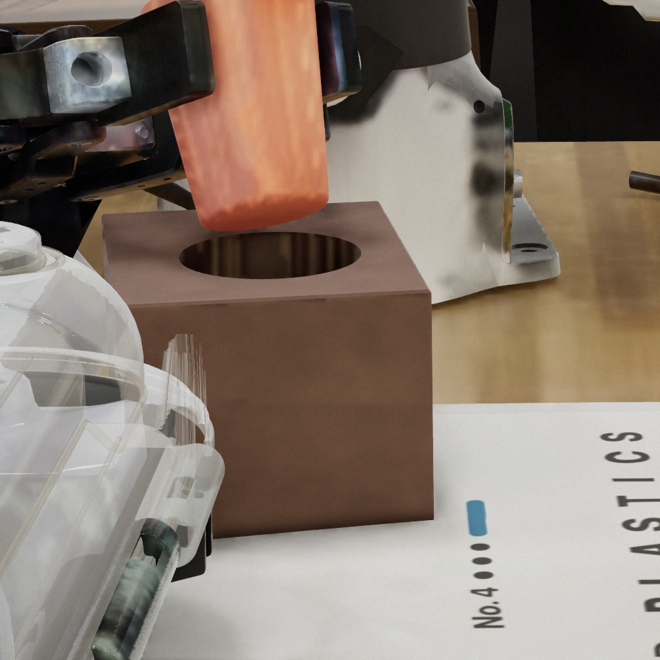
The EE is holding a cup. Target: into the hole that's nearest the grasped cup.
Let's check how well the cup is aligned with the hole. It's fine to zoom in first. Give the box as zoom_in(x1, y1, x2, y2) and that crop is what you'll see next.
zoom_in(80, 0, 460, 380)
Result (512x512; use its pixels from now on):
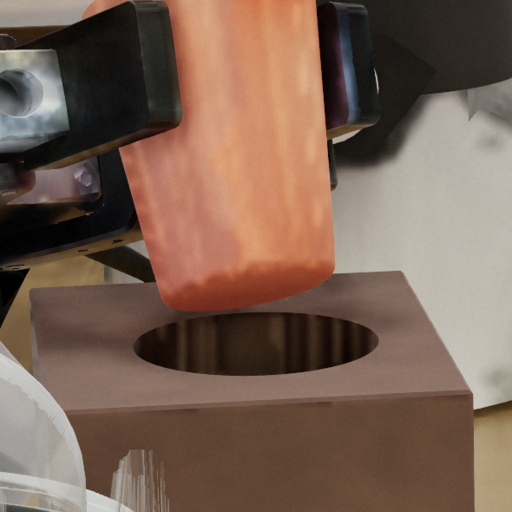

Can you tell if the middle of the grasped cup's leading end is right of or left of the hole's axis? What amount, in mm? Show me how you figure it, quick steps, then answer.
Leading end at (249, 291), hole at (256, 342)
Gap along the axis ≈ 8.9 mm
Pushed straight in, it lands at (251, 342)
Its miss has a component of 4.9 px left
Scale that way ≈ 5.92 px/mm
Offset = 4.9 / 5.92 = 0.8 mm
=> Left, 0.8 mm

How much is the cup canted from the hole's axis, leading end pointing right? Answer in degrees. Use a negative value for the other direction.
8

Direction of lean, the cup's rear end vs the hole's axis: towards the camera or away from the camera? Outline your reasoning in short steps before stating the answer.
If it were straight, the cup would be seen about 76° from end-on
It's seen about 101° from end-on
Its rear end leans 101 - 76 = 25° away from the camera, so its leading end points towards the camera
=> Away

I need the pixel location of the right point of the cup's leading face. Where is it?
(339, 276)

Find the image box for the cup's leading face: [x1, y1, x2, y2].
[163, 267, 336, 314]

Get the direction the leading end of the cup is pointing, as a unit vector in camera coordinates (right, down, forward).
[0.18, 0.97, -0.15]

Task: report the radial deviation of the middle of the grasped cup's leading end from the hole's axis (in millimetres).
1.0 mm
